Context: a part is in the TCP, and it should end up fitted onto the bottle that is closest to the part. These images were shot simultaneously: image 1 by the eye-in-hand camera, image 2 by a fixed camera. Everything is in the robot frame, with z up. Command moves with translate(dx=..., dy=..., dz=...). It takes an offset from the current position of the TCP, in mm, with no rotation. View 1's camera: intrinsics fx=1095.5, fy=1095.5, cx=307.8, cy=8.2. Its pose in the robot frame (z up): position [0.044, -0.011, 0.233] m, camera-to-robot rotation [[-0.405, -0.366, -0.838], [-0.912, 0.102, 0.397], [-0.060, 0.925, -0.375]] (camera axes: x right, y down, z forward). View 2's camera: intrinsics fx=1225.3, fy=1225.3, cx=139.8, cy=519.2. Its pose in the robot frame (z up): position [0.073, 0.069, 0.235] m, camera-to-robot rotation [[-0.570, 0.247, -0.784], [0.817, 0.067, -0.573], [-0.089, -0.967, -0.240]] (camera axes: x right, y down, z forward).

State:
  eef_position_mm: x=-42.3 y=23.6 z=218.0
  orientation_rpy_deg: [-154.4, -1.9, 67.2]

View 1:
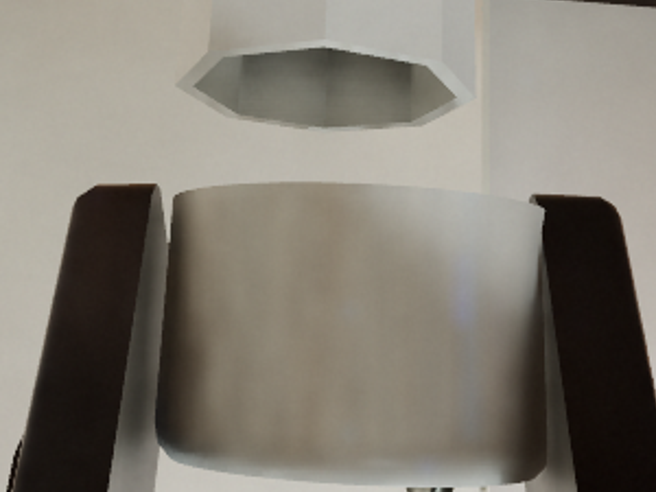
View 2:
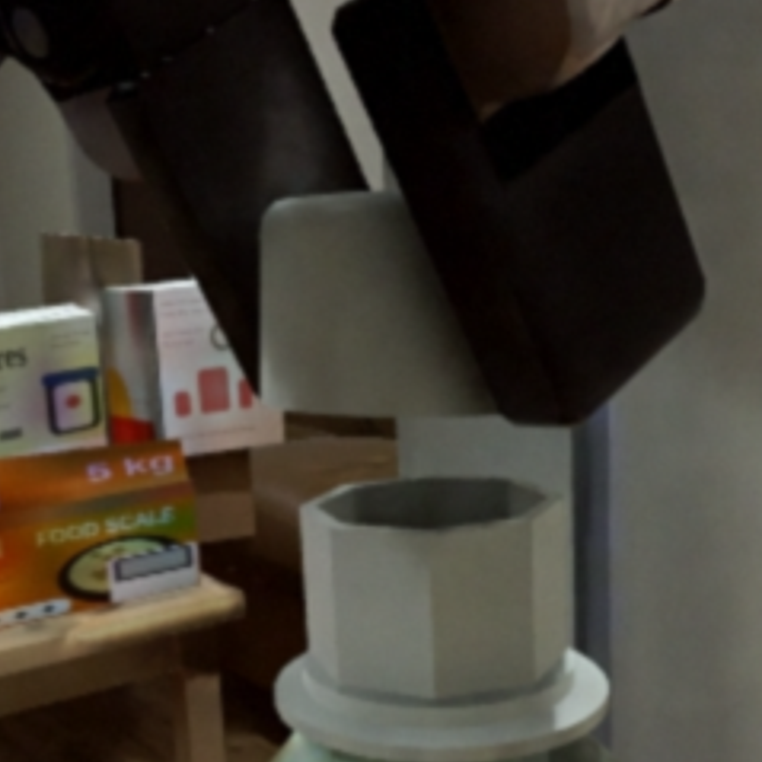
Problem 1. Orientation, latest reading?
[-154.4, -1.9, 67.2]
